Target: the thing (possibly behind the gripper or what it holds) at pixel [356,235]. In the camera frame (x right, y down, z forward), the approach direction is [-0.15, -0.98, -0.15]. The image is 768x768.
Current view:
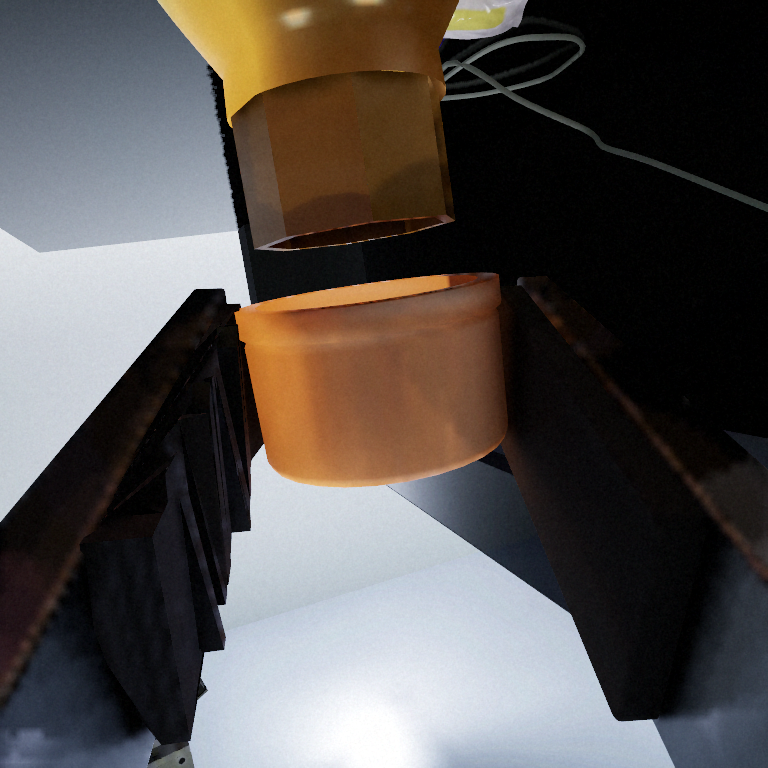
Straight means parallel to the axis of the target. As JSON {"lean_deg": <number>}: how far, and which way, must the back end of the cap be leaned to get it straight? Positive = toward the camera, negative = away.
{"lean_deg": 4}
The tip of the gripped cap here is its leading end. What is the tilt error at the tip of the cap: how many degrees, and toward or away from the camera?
4° toward the camera
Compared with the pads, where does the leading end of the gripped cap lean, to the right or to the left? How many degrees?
6 degrees left
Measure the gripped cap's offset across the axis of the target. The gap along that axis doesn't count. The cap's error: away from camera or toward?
Toward the camera.
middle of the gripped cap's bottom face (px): (366,291)
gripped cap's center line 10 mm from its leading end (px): (377,373)
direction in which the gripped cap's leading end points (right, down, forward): [-0.14, -0.97, -0.22]
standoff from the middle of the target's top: 7 mm
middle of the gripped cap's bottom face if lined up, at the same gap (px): (365,291)
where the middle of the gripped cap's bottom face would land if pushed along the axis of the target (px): (357,231)
